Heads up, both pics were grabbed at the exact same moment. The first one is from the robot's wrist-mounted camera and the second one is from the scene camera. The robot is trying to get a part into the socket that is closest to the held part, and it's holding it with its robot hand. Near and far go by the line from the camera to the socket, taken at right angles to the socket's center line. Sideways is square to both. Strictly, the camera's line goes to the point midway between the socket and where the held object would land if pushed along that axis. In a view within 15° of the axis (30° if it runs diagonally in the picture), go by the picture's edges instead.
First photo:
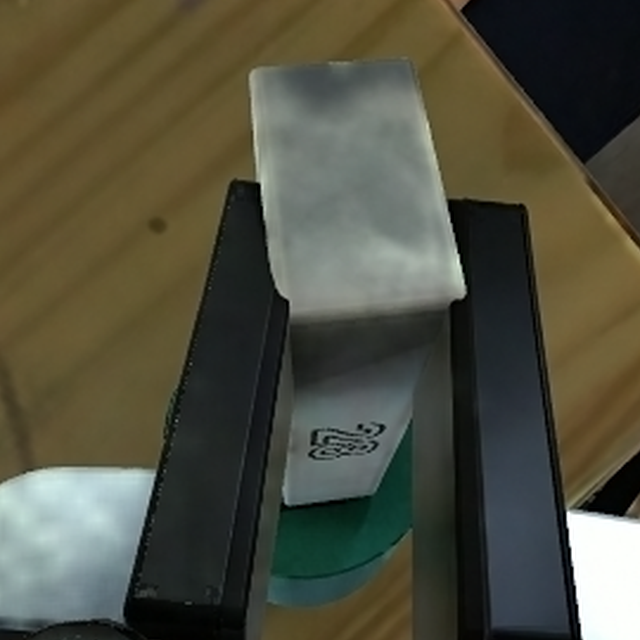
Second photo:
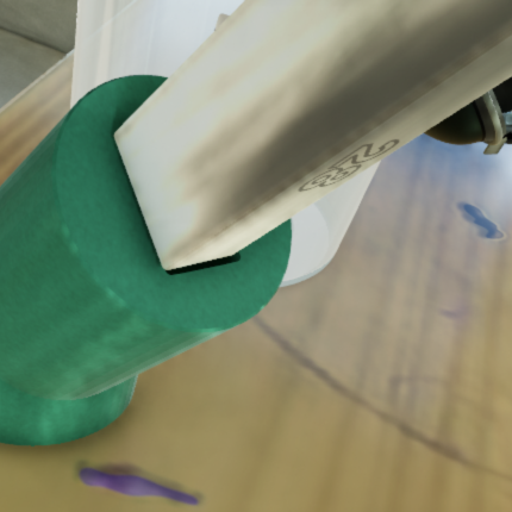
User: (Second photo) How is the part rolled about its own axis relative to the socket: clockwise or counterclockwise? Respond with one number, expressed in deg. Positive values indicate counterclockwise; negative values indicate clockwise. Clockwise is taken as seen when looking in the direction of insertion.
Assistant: +1
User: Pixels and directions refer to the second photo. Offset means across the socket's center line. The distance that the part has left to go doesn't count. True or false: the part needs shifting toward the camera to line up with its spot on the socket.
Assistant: False
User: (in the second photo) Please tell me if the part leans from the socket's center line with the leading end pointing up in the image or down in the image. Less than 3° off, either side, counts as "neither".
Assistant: neither
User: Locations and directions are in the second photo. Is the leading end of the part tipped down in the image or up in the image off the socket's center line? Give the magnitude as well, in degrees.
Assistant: down, 1°
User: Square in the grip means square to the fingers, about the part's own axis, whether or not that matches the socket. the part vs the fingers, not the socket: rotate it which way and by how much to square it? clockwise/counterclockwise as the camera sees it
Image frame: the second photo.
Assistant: clockwise, 13°
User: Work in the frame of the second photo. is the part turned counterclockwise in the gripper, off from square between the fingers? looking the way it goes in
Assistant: yes
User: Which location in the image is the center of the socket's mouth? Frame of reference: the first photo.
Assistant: (305, 429)
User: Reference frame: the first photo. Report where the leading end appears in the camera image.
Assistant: (321, 425)
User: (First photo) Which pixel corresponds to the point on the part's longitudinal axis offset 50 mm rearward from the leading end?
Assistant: (336, 302)
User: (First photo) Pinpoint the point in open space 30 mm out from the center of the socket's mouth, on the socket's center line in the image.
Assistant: (306, 366)
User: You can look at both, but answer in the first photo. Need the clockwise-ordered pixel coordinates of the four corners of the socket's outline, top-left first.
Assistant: (253, 362), (343, 353), (361, 502), (263, 513)
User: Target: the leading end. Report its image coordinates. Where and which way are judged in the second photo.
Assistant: (172, 195)
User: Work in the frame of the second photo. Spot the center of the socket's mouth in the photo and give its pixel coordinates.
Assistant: (181, 197)
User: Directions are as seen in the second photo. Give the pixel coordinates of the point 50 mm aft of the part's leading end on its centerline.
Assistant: (375, 31)
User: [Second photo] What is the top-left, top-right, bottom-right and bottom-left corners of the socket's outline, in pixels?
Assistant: (118, 132), (193, 124), (242, 260), (167, 276)
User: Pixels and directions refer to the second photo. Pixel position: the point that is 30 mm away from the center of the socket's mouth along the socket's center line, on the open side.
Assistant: (289, 115)
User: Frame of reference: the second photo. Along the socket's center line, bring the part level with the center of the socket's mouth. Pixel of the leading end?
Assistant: (168, 198)
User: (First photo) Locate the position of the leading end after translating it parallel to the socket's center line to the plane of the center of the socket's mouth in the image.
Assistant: (321, 428)
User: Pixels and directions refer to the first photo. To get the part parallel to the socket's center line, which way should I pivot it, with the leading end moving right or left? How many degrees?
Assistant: 0°
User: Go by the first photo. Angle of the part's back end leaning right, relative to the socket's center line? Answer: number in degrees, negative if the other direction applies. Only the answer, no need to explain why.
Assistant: 0
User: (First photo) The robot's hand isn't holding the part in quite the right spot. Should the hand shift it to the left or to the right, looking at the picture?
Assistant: It should shift it to the left.
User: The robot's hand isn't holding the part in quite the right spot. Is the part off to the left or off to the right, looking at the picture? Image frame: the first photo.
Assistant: It's off to the right.
